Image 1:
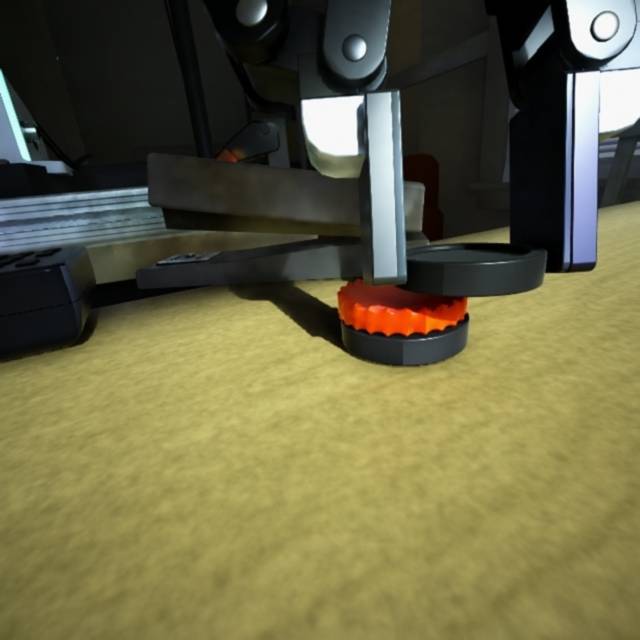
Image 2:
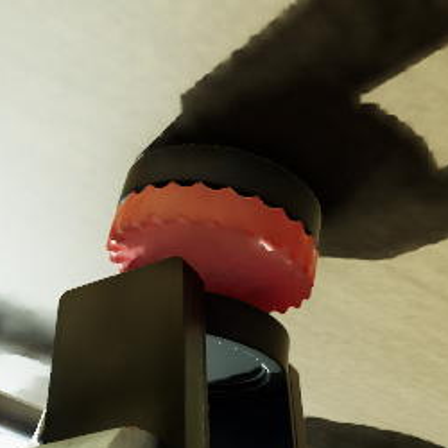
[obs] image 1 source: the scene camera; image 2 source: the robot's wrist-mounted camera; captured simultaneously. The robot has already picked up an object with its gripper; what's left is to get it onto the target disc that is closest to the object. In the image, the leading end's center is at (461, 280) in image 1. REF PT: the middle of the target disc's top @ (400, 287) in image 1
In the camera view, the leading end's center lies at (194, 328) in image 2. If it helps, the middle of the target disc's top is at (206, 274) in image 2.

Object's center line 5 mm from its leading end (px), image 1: (462, 258)
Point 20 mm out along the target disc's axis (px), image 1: (399, 205)
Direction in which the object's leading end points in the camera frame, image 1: [0.07, 0.95, 0.30]
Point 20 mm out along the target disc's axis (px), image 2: (176, 404)
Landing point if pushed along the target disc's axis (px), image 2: (198, 310)
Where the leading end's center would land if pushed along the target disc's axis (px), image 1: (460, 294)

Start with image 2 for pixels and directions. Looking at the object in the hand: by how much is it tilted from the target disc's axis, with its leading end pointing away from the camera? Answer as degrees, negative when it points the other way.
1

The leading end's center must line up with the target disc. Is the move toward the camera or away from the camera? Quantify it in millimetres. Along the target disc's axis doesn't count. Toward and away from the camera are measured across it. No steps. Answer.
15 mm toward

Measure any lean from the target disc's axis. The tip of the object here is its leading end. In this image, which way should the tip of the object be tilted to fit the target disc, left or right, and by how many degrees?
Right, 4 degrees

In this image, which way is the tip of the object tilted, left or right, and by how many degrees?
Left, 4 degrees

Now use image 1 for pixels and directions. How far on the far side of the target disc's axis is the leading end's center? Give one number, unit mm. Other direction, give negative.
-5
